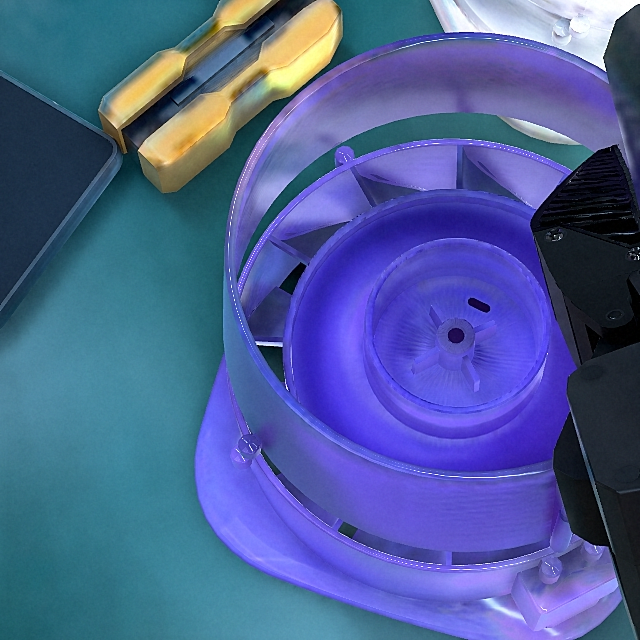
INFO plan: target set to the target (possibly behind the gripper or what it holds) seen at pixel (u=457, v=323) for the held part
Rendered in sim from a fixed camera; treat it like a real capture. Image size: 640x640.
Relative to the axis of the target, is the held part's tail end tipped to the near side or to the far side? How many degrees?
1° to the far side

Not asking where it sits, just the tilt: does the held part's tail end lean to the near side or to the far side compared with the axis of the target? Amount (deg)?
1° to the far side

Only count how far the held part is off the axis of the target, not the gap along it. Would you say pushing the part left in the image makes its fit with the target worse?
No

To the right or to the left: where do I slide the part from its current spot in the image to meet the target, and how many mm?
To the left, 0.8 mm

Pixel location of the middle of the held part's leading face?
x=461, y=319

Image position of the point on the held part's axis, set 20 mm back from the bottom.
x=464, y=290

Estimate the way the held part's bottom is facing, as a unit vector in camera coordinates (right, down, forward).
[0.03, 0.36, 0.93]

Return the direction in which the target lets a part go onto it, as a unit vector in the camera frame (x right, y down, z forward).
[0.02, 0.34, 0.94]

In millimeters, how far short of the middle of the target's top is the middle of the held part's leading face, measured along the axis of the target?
3.3 mm

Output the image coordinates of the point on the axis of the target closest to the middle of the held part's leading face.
x=458, y=319

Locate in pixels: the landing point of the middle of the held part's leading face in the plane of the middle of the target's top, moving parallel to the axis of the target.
x=460, y=323

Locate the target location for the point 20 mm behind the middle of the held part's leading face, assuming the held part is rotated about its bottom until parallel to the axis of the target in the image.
x=465, y=292
